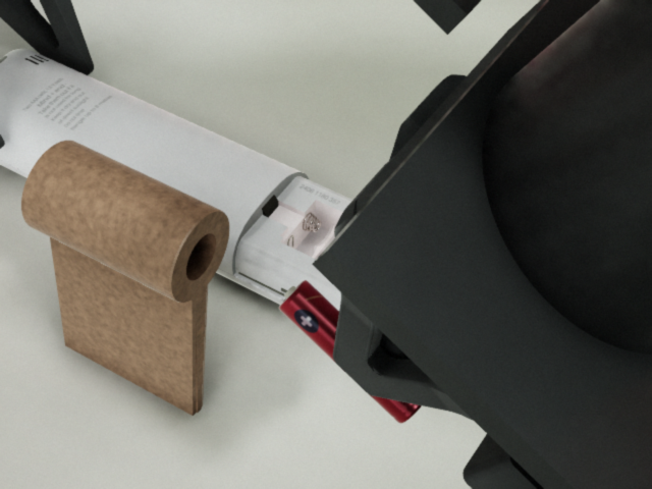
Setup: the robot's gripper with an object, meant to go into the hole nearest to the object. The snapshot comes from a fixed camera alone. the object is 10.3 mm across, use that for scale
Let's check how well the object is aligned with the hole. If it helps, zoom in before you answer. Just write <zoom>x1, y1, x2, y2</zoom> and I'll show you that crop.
<zoom>110, 110, 380, 380</zoom>
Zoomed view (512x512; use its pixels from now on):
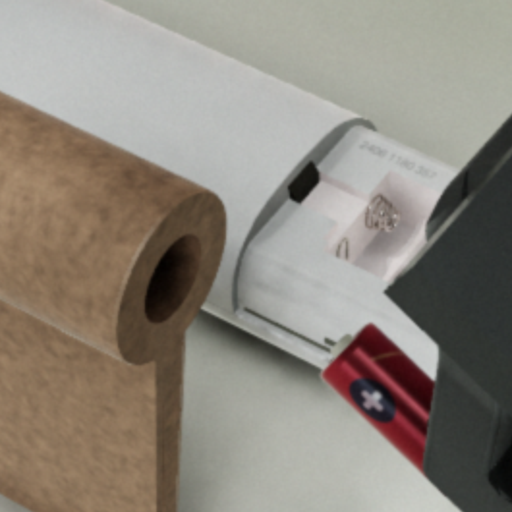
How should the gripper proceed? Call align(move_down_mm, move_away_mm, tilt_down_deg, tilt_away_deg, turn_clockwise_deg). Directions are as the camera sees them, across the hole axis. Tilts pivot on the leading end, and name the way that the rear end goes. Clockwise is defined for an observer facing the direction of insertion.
align(2.2, 8.2, -17, -22, 0)
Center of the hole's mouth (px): (173, 279)
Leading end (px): (338, 341)
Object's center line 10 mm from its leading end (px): (392, 393)
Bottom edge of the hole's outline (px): (151, 323)
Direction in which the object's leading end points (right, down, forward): [-0.72, -0.69, -0.04]
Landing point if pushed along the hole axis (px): (158, 253)
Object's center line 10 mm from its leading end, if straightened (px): (402, 373)
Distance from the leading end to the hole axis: 0.8 cm
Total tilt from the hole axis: 28.2°
